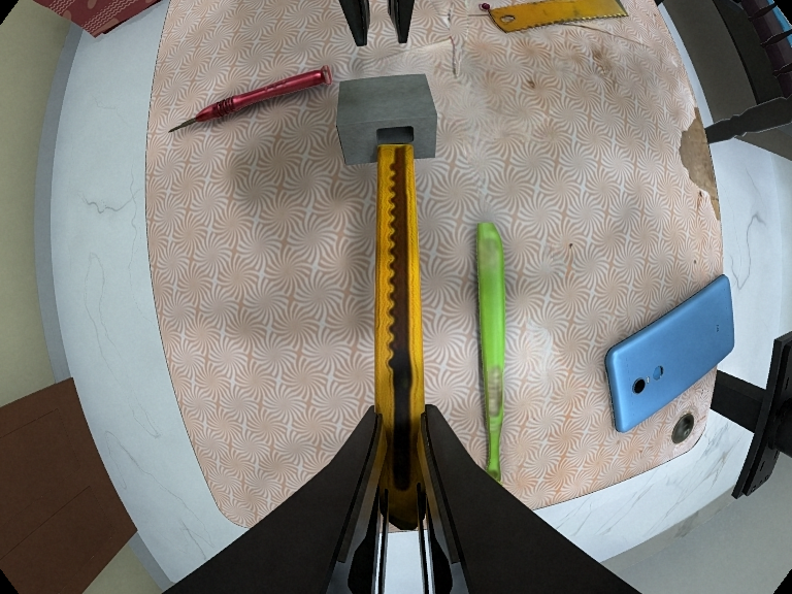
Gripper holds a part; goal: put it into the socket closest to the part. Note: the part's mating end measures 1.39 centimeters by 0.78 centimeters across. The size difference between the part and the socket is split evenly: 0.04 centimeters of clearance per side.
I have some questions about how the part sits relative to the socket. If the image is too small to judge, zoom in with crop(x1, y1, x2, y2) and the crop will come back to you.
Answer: crop(310, 100, 480, 270)
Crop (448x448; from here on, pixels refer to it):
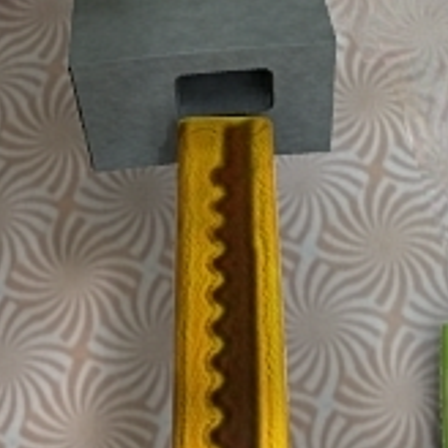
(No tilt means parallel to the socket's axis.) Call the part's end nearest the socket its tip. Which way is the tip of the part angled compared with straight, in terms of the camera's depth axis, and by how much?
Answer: Toward the camera, 3°
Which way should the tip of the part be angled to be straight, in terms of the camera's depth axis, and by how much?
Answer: Away from the camera, 3°
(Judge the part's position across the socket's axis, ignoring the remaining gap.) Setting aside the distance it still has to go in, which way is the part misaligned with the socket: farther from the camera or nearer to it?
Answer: Farther
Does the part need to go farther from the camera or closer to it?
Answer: Closer to the camera, by 5.3 mm.
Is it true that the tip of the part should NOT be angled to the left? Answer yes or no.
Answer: no
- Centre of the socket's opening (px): [224, 93]
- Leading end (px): [224, 130]
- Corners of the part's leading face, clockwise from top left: [177, 113], [271, 112], [270, 148], [179, 149]
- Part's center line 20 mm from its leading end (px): [226, 231]
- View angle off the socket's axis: 39 degrees
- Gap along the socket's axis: 2.7 mm
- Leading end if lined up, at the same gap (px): [226, 104]
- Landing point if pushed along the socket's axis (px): [223, 119]
